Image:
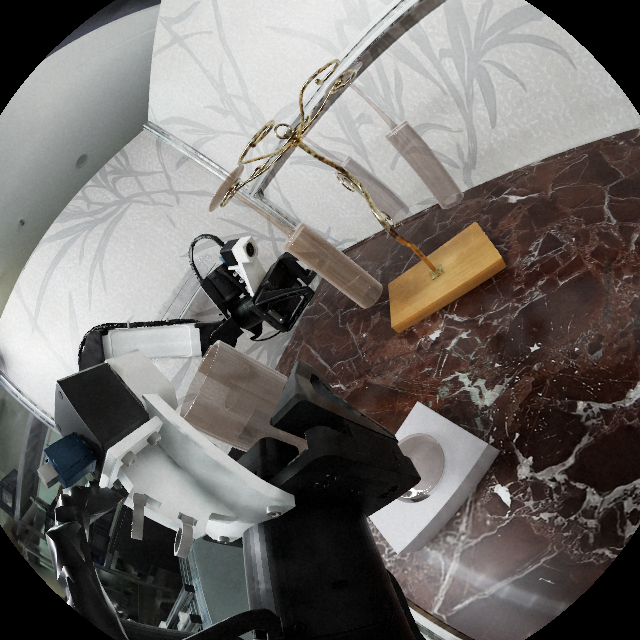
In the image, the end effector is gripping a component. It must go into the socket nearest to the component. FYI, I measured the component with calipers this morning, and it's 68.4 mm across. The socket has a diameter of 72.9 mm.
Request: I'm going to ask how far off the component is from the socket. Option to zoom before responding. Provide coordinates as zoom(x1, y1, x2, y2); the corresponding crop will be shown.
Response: zoom(180, 250, 570, 640)
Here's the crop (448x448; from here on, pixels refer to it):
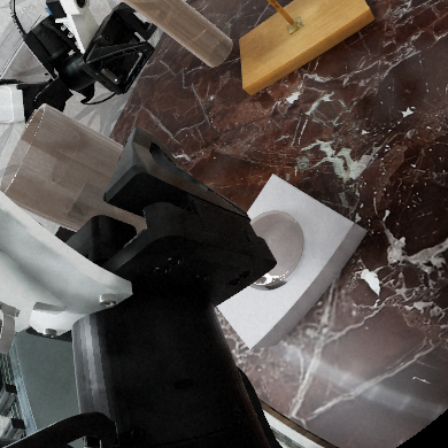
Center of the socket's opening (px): [268, 251]
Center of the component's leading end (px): [268, 248]
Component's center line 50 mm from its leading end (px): [233, 238]
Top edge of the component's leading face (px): [280, 211]
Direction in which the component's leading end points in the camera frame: [0.76, 0.52, 0.40]
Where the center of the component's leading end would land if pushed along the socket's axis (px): [274, 249]
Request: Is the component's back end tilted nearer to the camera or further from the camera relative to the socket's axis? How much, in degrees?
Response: Nearer, 1°
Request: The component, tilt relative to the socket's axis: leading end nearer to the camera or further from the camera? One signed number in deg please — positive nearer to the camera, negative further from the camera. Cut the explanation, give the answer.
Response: -1
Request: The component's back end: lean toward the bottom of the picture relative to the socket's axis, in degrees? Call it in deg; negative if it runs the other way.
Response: 1
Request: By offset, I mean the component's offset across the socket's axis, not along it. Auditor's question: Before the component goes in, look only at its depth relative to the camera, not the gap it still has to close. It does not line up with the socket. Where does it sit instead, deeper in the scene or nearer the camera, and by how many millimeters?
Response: Nearer the camera, 5 mm
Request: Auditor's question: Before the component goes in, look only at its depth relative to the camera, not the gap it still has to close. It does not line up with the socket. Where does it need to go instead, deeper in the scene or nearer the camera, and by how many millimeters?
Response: Deeper in the scene, 5 mm
